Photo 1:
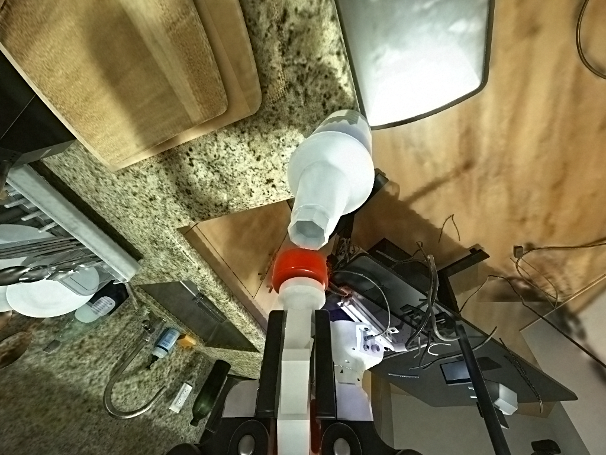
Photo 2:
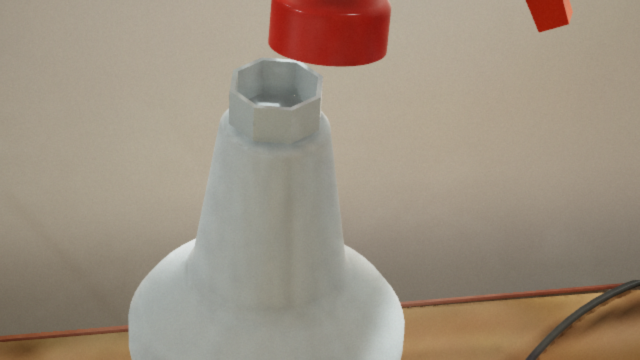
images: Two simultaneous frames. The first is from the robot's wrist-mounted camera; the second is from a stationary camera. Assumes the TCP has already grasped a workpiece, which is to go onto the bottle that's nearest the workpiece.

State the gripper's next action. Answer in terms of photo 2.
Tilt the workpiece's back end 13.9° towards the camera, pivoting on its leading end. Move the workpiece 13.7 mm left and 3.5 mm away from the camera. Then slide it straight on.

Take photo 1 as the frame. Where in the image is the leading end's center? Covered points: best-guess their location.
(300, 267)

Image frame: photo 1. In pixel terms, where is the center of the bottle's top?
(307, 235)

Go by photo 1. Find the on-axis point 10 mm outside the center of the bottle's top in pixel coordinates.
(303, 245)

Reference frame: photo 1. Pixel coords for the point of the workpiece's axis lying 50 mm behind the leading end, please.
(297, 353)

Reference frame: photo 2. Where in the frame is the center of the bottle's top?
(276, 83)

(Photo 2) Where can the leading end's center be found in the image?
(327, 46)

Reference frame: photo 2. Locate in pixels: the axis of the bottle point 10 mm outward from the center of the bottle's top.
(277, 53)

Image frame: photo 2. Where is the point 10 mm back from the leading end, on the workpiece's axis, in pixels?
(330, 11)

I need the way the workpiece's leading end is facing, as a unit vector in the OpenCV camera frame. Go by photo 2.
[-0.08, 0.92, 0.38]

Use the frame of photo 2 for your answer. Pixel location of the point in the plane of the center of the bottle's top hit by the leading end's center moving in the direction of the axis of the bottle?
(324, 92)

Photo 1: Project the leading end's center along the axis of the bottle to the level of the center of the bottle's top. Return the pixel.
(306, 250)
